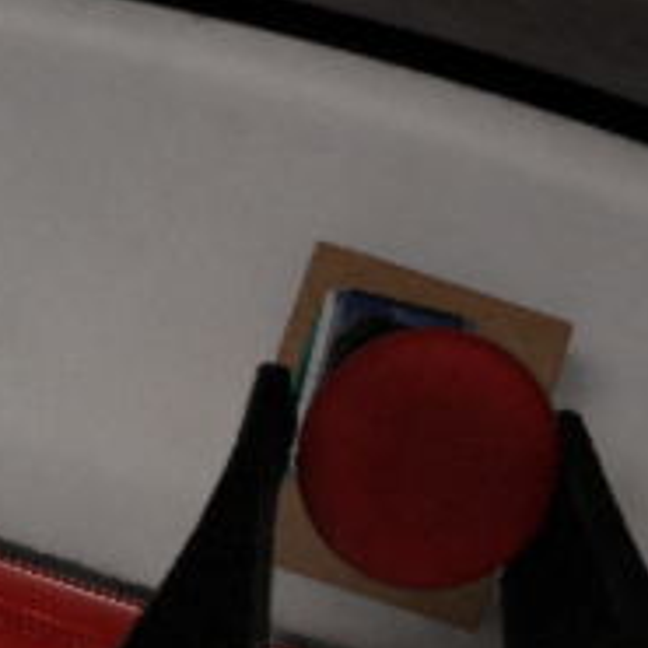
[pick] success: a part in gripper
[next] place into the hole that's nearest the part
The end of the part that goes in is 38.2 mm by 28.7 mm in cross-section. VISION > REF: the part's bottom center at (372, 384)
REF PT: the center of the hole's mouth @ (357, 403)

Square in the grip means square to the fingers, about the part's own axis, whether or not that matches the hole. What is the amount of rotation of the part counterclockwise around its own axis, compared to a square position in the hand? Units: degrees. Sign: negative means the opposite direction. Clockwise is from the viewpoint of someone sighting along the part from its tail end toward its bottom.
-2.6

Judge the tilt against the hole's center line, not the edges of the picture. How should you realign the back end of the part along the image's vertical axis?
Tilt it up

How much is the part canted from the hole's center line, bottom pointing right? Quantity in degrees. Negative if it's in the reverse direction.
-6.8

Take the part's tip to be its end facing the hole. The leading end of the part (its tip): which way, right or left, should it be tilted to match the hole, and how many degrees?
Right, 6.8°

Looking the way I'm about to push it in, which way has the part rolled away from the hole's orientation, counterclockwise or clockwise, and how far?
Counterclockwise, 5.3°.
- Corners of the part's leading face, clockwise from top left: (326, 291), (456, 323), (416, 473), (289, 445)
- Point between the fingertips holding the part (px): (420, 421)
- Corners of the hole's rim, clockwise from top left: (323, 306), (444, 345), (392, 503), (269, 462)
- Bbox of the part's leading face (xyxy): [289, 291, 456, 473]
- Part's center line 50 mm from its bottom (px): (411, 434)
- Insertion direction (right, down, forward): [0.00, 0.08, 1.00]

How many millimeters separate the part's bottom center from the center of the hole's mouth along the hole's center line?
Unclear from nearly end-on: roughly 34 to 59 mm. A side view would settle it.
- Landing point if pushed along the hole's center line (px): (371, 405)
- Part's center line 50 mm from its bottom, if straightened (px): (374, 341)
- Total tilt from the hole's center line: 18.2°
